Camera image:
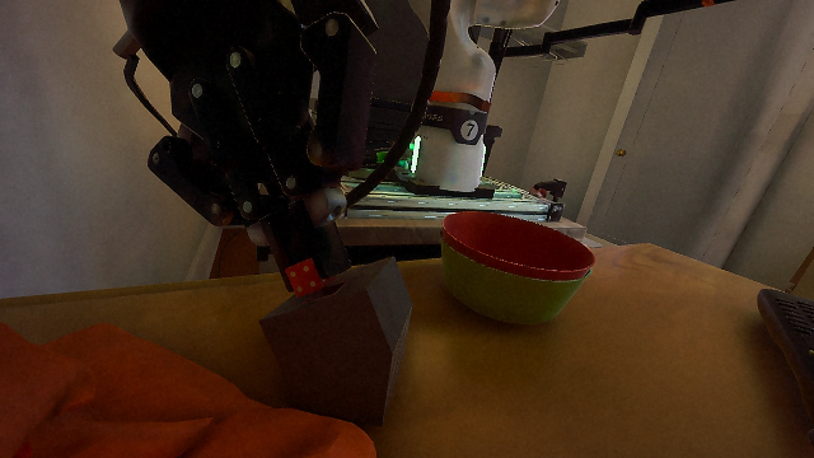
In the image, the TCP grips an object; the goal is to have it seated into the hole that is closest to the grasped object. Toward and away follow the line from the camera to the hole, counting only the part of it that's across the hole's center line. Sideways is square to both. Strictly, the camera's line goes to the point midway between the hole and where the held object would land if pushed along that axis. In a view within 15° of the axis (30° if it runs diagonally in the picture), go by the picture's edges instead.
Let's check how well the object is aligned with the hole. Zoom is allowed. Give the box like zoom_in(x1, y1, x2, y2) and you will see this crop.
zoom_in(260, 220, 390, 350)
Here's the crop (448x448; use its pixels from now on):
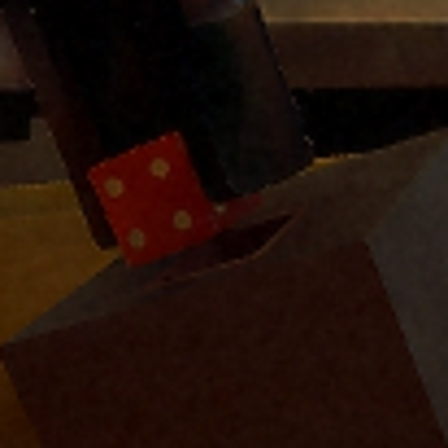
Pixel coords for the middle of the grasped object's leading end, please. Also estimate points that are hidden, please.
[200, 235]
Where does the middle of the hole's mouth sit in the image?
[231, 245]
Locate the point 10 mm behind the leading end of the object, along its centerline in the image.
[170, 168]
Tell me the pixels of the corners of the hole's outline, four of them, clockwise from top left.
[157, 283], [211, 237], [299, 210], [254, 254]
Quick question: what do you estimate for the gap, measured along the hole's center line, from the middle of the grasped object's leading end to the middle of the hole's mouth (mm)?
2.6 mm
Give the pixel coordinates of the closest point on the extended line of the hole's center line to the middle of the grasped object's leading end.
[223, 227]
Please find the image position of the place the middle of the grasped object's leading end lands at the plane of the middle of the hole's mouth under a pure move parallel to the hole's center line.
[207, 253]
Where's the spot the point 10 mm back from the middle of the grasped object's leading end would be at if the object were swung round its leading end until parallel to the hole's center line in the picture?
[171, 168]
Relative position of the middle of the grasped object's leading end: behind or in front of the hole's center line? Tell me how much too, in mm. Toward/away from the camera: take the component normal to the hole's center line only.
Unclear from this view: probably between 8.0 mm in front and 4.0 mm behind. I'd look again from closer, or from another side.
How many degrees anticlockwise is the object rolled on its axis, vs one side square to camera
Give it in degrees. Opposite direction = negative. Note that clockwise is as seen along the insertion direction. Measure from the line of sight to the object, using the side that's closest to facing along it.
-34
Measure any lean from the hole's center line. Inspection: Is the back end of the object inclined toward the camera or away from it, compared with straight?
The back end is inclined 6° away from the camera.
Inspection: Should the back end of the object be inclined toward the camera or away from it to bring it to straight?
The back end should be inclined 6° toward the camera.
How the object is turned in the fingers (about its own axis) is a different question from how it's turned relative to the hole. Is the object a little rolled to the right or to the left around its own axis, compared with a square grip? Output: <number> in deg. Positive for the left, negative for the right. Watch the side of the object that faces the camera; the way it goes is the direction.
-4
